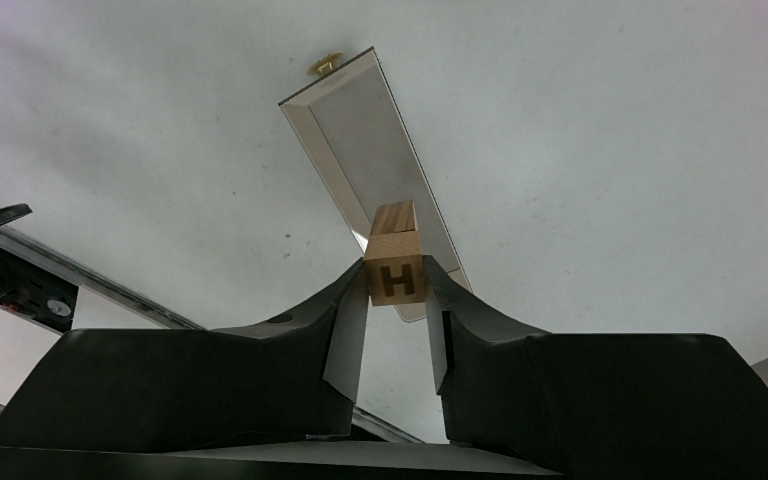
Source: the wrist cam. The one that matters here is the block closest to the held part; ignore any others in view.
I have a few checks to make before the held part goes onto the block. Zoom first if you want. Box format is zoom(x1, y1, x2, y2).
zoom(330, 200, 450, 320)
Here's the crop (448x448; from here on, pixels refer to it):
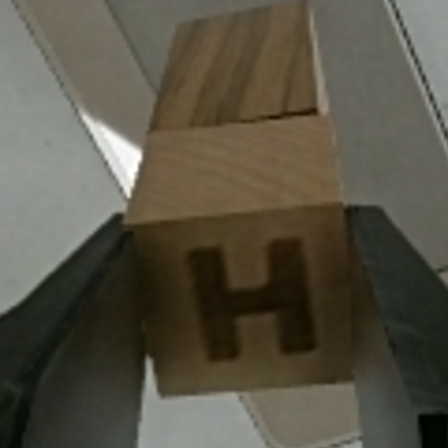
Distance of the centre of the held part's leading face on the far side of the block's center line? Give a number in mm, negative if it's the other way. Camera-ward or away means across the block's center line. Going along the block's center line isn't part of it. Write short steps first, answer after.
Leading end at [249, 203], block at [248, 199]
Gap along the axis ≈ 4.2 mm
Pushed straight on, it lands at [250, 191]
Its miss has a component of 8.4 px towards the camera
Scale that way ≈ 5.2 px/mm
Offset = 8.4 / 5.2 = 1.6 mm
Final answer: -1.6
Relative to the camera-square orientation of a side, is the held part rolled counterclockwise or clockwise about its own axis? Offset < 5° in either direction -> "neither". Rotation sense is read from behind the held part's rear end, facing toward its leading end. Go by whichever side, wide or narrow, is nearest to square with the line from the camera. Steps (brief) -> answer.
Across its leading end, its midline runs from [161, 213] to [339, 194]
Square to the camera, that would run from [160, 199] to [340, 207]
So it's rolled about 10° counterclockwise
Final answer: Counterclockwise
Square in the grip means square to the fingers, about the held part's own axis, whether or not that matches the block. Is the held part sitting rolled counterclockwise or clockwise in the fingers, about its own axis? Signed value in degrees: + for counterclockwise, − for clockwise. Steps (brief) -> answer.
Across its leading end, its midline runs from [161, 213] to [339, 194]
Square in the fingers, that would run from [160, 205] to [340, 202]
So it's rolled about 6° counterclockwise
Final answer: +6
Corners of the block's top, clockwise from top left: [142, 137], [319, 106], [348, 259], [183, 284]
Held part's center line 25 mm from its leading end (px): [246, 288]
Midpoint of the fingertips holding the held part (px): [242, 196]
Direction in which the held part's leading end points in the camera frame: [0.06, -0.43, 0.90]
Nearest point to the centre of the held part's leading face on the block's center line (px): [247, 212]
